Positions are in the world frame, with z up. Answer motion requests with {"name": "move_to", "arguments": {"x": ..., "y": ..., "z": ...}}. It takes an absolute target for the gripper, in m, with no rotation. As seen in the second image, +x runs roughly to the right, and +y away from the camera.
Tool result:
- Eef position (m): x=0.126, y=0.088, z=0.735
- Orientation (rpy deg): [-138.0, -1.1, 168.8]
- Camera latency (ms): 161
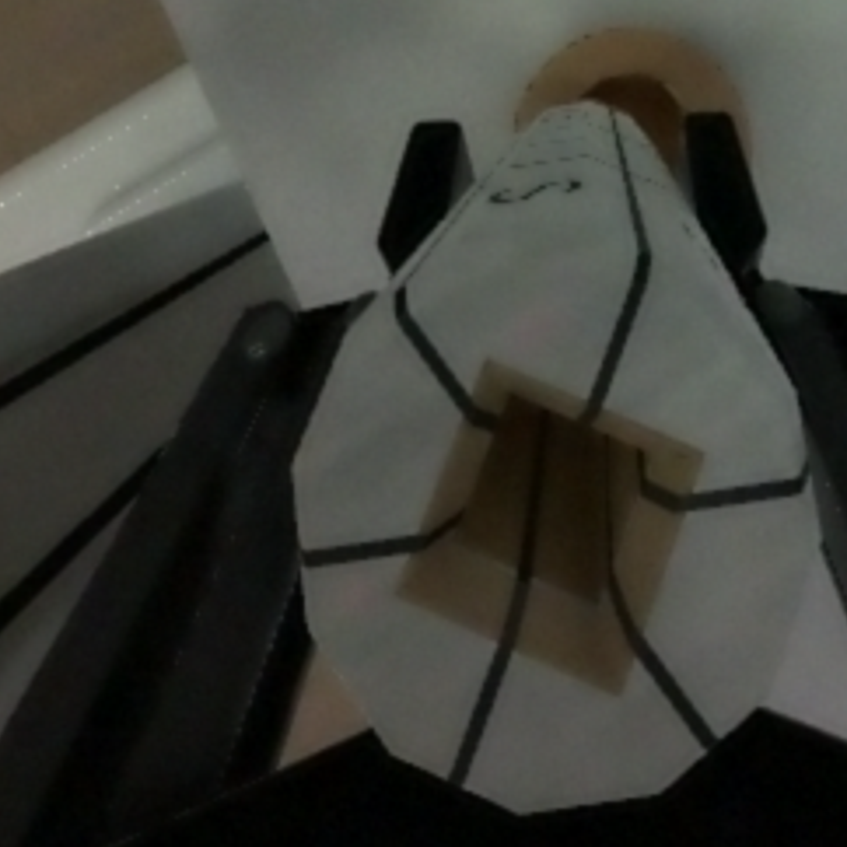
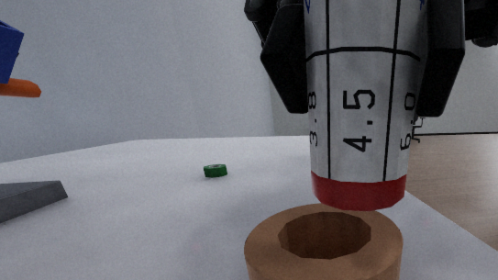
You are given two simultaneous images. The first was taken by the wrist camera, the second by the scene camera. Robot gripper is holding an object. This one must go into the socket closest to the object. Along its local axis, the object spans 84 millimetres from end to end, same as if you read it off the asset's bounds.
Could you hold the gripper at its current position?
{"name": "move_to", "arguments": {"x": 0.126, "y": 0.088, "z": 0.735}}

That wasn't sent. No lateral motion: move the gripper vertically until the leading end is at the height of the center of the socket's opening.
{"name": "move_to", "arguments": {"x": 0.126, "y": 0.088, "z": 0.721}}
